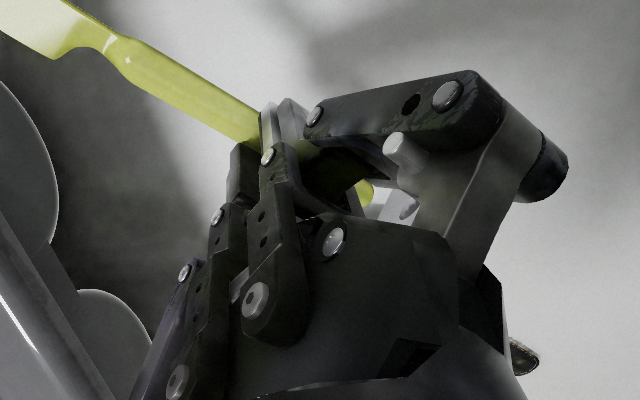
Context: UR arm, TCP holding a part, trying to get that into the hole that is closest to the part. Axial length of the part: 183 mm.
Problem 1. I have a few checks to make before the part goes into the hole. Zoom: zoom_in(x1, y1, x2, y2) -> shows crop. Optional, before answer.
zoom_in(340, 160, 440, 260)
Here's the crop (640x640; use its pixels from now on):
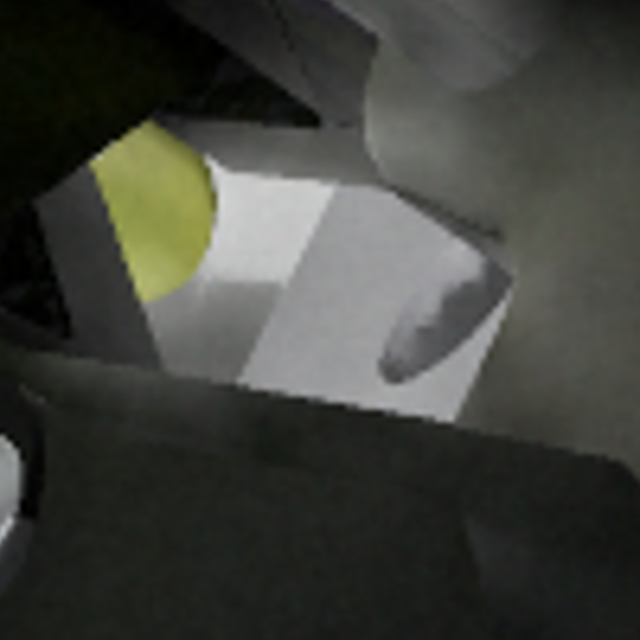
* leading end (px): x=178, y=248
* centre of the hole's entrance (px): x=460, y=289
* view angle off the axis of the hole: 56.2°
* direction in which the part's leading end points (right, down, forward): [0.77, 0.43, 0.48]
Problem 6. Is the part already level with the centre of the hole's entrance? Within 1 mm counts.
no
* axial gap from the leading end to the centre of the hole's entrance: 14.4 mm
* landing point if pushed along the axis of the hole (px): x=347, y=342
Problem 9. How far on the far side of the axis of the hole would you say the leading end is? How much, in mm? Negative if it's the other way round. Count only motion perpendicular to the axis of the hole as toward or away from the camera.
8.3
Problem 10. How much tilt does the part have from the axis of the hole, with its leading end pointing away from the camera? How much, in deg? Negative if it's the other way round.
4.4
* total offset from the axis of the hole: 10.6 mm
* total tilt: 4.6°
